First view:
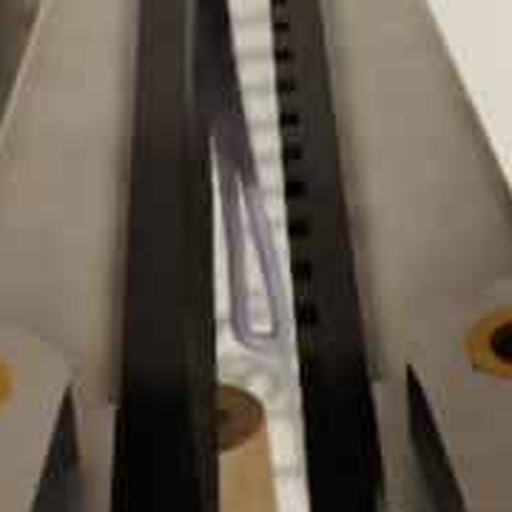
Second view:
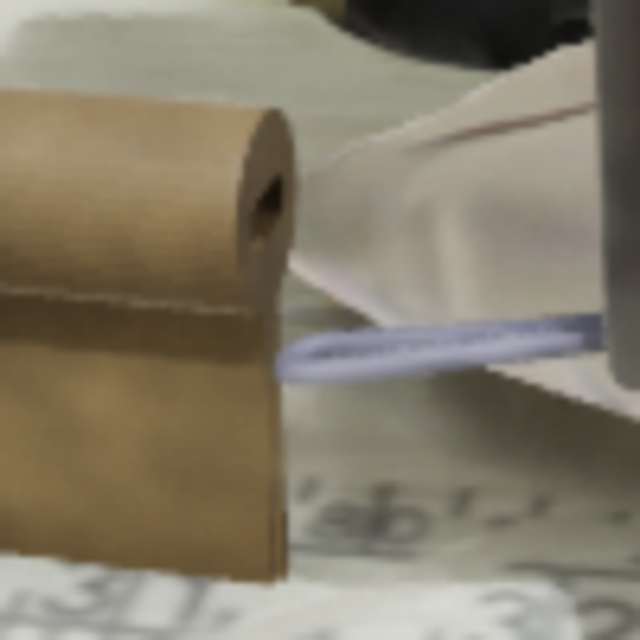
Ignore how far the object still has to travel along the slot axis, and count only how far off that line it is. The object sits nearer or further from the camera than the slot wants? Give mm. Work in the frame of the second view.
Nearer, 2.7 mm.
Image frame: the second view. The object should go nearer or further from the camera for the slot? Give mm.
Further, 2.7 mm.
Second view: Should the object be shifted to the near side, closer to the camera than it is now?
No
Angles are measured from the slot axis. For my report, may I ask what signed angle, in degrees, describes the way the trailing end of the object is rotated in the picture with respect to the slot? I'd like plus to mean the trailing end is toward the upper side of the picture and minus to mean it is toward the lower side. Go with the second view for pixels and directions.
+10°
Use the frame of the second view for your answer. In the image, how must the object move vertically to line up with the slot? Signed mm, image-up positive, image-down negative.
+8.3 mm
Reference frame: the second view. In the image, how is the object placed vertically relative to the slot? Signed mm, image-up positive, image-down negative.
-8.3 mm
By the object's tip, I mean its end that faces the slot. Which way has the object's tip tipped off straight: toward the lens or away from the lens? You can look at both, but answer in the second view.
Away from the lens, by 5°.
